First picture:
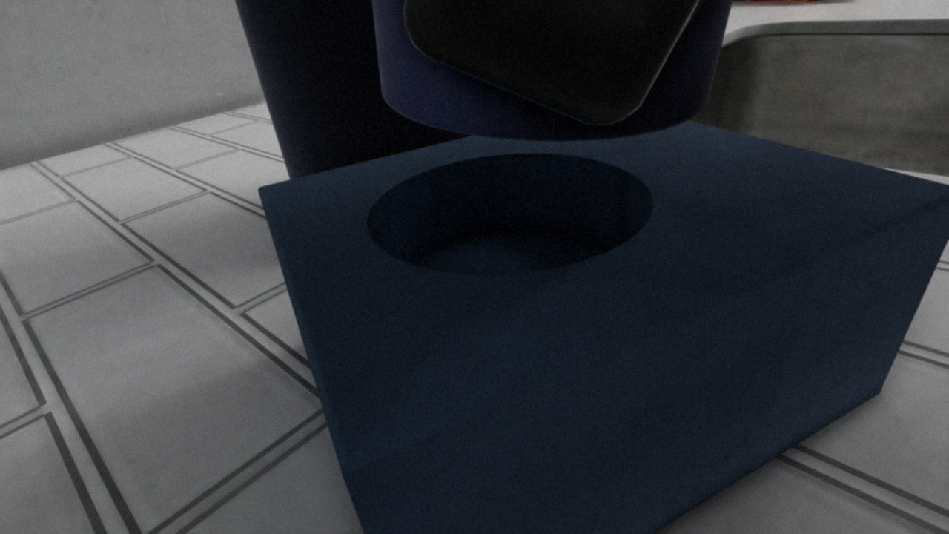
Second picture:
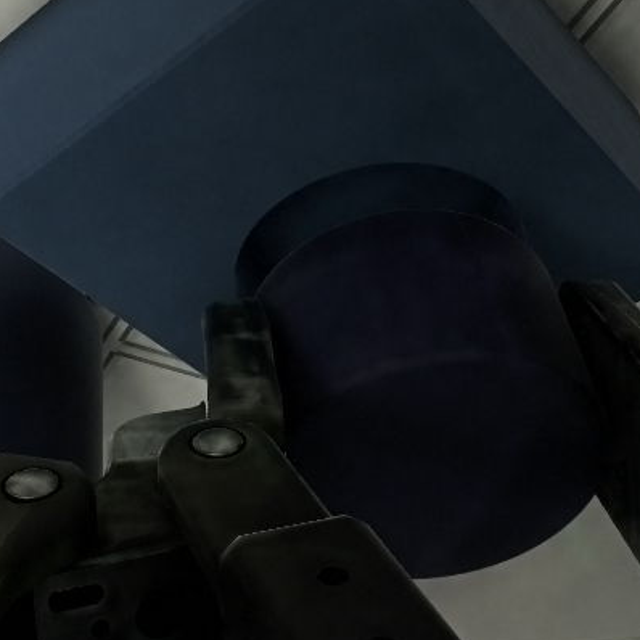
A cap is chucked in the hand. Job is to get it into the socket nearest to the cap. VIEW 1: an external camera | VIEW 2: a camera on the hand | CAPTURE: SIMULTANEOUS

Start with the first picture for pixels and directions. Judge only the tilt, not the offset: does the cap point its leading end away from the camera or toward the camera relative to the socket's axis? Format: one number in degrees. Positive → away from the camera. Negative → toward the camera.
1
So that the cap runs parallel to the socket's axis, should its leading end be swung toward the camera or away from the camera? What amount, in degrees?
1° toward
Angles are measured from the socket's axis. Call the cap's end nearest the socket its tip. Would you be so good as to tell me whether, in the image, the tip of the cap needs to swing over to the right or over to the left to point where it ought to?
It needs to swing 5° over to the right.
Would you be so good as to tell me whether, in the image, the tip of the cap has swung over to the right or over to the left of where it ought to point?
It has swung 5° over to the left.
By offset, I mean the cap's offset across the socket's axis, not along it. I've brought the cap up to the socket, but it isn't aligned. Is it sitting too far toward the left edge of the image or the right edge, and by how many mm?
The right edge, 5.6 mm
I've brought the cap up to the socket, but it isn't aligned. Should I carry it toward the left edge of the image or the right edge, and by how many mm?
The left edge, 5.6 mm
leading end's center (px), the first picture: [539, 92]
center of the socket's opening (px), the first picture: [506, 199]
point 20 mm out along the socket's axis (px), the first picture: [496, 63]
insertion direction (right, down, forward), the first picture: [0.10, 0.85, 0.52]
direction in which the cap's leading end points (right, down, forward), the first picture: [0.01, 0.84, 0.54]
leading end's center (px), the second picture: [396, 326]
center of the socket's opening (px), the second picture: [379, 271]
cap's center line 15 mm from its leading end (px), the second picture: [416, 406]
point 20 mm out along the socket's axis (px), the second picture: [400, 375]
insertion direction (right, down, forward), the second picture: [-0.01, -0.73, 0.68]
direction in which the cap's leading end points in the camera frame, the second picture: [-0.01, -0.66, 0.75]
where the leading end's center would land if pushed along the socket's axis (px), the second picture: [379, 244]
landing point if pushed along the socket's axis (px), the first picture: [542, 199]
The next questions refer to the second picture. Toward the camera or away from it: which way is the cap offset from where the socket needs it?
Toward
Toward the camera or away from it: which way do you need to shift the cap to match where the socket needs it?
Away
